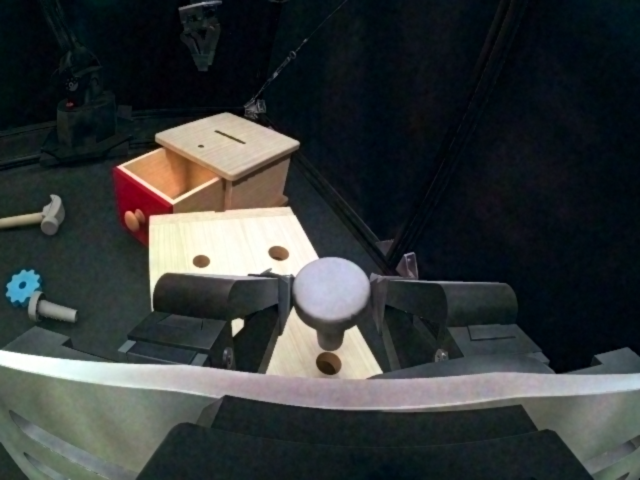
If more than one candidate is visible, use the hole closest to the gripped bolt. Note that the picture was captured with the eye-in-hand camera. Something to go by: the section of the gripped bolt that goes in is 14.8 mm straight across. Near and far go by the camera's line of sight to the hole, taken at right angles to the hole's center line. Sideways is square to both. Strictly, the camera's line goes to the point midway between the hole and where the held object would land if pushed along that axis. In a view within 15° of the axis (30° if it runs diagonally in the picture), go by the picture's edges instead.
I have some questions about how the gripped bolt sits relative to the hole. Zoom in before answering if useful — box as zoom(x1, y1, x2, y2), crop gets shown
zoom(290, 290, 420, 420)
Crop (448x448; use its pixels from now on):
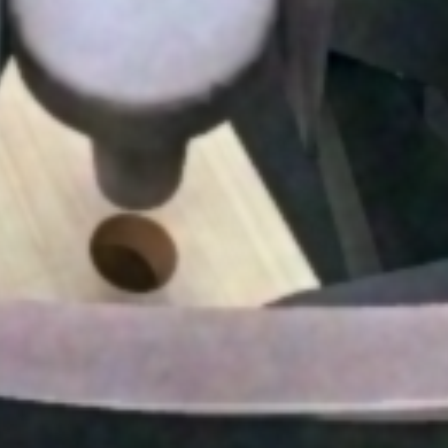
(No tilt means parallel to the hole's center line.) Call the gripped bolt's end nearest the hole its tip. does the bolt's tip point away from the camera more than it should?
yes
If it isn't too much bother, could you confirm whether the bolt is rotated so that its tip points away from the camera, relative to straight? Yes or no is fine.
Yes
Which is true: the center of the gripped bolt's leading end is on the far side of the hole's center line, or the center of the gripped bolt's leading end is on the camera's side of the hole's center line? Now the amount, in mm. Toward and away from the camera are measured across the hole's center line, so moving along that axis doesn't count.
5 mm to the far side
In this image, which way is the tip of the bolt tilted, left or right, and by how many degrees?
Right, 10 degrees
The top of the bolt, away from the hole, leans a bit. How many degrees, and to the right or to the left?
10° to the left
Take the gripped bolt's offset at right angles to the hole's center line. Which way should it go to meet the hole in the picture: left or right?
Right
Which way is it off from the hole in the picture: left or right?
Left
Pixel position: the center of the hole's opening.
(134, 252)
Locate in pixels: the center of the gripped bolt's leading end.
(138, 172)
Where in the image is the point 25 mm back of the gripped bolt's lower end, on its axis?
(140, 102)
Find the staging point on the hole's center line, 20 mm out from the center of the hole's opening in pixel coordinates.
(168, 196)
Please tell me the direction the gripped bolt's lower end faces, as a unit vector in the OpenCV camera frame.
[0.02, 0.68, 0.74]
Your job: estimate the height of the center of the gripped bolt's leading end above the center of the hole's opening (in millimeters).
14
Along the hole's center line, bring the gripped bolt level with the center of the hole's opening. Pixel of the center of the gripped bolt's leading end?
(116, 213)
